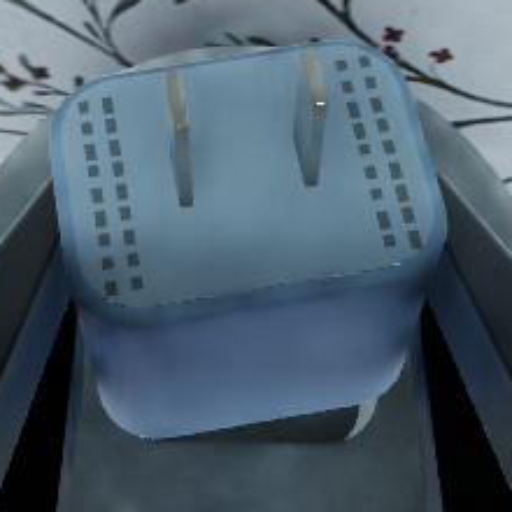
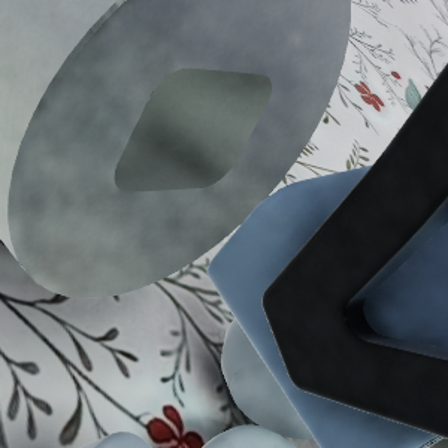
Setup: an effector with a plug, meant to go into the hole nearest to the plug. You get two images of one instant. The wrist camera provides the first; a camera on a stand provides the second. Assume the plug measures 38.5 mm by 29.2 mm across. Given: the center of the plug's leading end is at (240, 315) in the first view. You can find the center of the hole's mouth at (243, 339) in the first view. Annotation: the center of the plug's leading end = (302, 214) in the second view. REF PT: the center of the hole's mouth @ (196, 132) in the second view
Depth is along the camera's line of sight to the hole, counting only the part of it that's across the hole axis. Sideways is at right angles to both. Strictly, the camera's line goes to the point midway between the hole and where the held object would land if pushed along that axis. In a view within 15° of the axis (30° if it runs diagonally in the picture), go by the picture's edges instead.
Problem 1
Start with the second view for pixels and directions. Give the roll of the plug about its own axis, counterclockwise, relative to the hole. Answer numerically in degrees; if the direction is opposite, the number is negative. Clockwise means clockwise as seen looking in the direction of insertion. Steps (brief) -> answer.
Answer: Across its leading end, its midline runs from (262, 258) to (347, 165)
Matched to the hole, that would run from (252, 260) to (357, 164)
So it's rolled about 11° counterclockwise
So: +11

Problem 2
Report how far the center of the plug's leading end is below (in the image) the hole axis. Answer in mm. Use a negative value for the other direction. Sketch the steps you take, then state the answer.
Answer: Leading end at (302, 214), hole at (196, 132)
Gap along the axis ≈ 27.7 mm
Pushed straight in, it lands at (198, 131)
Its miss has a component of 1.6 px up in the image
Scale that way ≈ 4.71 px/mm
Offset = 1.6 / 4.71 = 0.3 mm
So: -0.3

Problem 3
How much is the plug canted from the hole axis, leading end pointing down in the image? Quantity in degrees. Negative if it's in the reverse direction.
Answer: -13

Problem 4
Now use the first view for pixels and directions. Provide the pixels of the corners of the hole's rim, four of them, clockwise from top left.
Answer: (114, 238), (374, 240), (378, 444), (108, 441)

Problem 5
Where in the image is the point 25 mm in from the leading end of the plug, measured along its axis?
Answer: (242, 230)

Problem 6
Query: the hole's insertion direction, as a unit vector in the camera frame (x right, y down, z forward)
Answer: [0.04, 0.25, 0.97]

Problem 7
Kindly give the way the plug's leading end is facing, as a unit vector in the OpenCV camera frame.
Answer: [0.02, 0.49, 0.87]

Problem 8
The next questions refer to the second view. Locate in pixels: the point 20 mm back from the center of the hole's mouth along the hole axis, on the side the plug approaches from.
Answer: (268, 190)

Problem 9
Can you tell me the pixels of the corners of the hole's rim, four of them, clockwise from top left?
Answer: (164, 65), (282, 76), (222, 186), (103, 193)

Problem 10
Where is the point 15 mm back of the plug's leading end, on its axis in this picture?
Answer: (358, 285)

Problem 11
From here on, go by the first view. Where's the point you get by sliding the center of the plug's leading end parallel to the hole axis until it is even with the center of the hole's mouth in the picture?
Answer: (241, 340)

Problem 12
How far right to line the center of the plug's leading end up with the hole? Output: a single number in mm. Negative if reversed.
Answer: +0.4

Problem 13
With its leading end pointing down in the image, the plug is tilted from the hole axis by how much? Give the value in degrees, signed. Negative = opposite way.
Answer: +14

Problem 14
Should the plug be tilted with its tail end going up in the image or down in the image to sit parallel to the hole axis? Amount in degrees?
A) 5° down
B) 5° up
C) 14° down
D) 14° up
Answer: C
